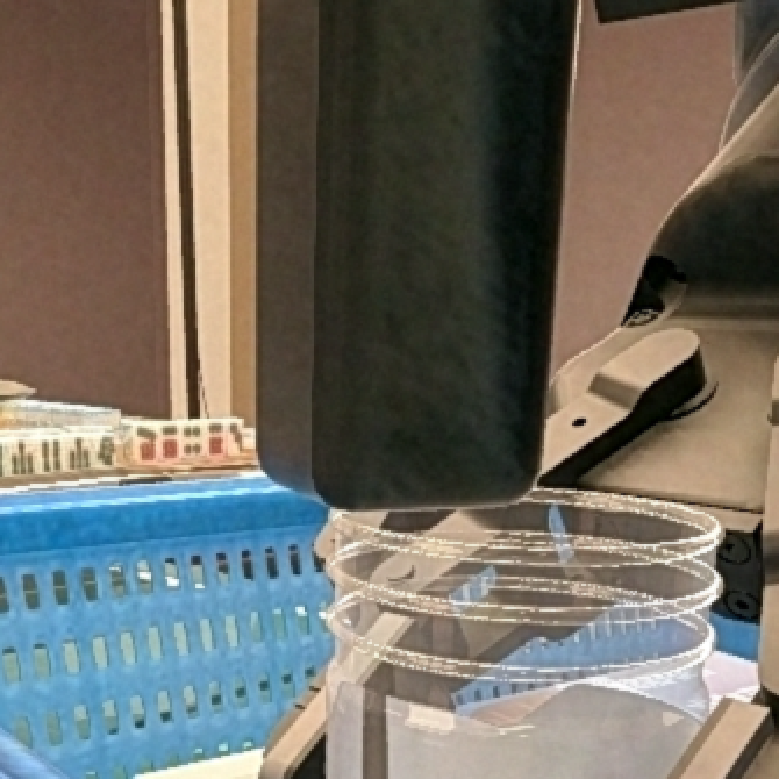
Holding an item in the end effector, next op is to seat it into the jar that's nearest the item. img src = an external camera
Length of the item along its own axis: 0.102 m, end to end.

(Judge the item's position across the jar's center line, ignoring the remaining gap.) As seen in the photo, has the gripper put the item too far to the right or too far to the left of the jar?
It has put it too far to the left.

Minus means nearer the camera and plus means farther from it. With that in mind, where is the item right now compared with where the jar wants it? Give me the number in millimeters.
-3.4 mm

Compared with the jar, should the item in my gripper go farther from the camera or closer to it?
It should go farther from the camera.
